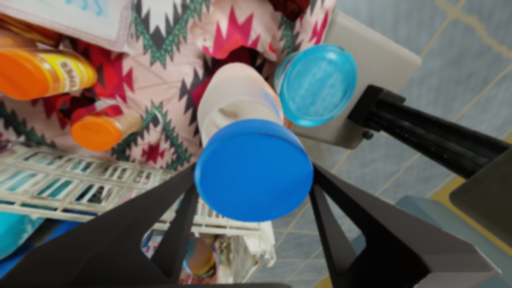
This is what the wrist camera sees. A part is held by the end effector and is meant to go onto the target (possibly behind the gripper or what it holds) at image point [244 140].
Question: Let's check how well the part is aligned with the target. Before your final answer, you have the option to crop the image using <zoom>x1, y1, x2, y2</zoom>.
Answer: <zoom>170, 60, 340, 230</zoom>
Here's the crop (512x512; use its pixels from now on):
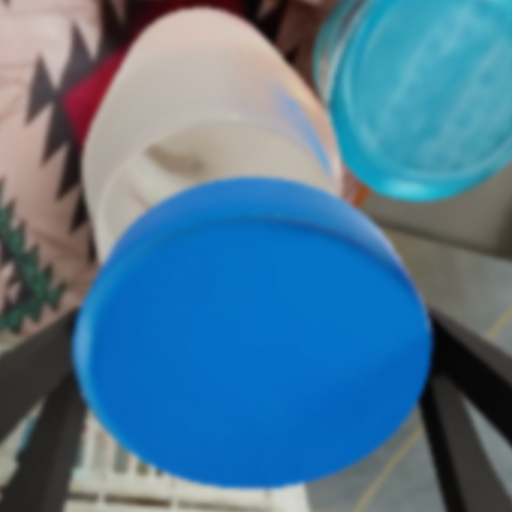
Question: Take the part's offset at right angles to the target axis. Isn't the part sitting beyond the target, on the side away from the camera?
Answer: Yes
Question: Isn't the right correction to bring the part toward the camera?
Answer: Yes
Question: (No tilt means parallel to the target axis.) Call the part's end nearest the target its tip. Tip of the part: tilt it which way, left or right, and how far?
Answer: 5.5° to the left
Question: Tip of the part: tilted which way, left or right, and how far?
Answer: 5.5° to the right
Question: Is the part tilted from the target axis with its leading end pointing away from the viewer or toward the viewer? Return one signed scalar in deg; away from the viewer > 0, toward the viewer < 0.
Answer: 5.7
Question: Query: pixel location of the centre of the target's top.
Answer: (223, 242)
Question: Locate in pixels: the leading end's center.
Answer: (253, 325)
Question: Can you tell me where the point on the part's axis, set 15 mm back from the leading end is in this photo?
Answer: (253, 366)
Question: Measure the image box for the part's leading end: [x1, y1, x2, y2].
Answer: [95, 177, 407, 435]
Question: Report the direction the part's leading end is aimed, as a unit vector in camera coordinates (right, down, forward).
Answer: [-0.02, -0.46, 0.89]
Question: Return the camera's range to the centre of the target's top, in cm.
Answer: 14.0 cm
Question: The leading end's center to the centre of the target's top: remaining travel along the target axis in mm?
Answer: 29.0 mm
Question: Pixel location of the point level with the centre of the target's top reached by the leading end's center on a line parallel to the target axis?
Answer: (241, 262)
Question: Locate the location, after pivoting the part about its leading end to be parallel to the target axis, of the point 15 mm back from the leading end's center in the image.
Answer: (261, 370)
